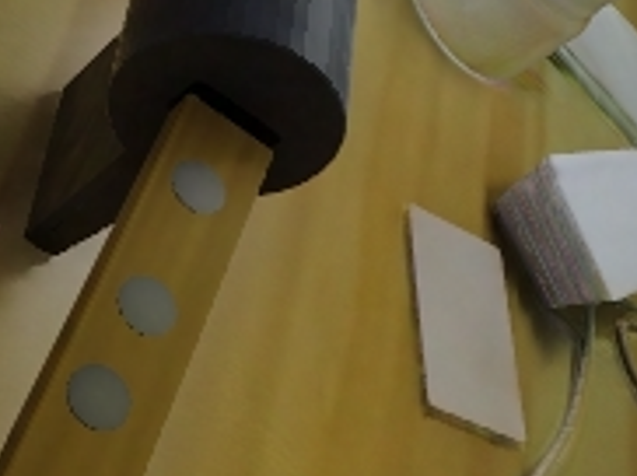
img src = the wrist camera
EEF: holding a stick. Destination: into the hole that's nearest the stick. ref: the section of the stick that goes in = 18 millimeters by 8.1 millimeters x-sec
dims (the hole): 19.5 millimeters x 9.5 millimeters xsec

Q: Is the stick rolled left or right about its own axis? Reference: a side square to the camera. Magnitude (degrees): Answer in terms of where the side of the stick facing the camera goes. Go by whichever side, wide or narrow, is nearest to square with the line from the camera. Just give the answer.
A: 15.3 degrees right
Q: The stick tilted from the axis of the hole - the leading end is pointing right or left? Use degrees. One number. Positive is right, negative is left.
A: +10.8
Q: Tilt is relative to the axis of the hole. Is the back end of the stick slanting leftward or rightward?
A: It slants leftward.
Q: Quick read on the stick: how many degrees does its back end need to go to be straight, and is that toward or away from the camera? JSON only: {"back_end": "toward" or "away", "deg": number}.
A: {"back_end": "away", "deg": 4.0}
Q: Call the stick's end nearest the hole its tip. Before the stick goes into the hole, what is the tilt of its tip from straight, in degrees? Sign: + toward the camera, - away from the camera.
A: -4.0°
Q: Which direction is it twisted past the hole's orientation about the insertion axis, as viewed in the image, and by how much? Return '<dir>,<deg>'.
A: counterclockwise,9.3
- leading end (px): (221, 132)
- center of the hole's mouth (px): (225, 121)
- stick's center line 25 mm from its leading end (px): (174, 237)
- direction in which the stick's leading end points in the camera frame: [0.30, -0.71, 0.64]
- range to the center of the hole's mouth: 22.0 cm
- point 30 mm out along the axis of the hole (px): (202, 264)
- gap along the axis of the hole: 2.3 mm
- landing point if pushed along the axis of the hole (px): (223, 122)
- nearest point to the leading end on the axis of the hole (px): (223, 132)
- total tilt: 11.5 degrees
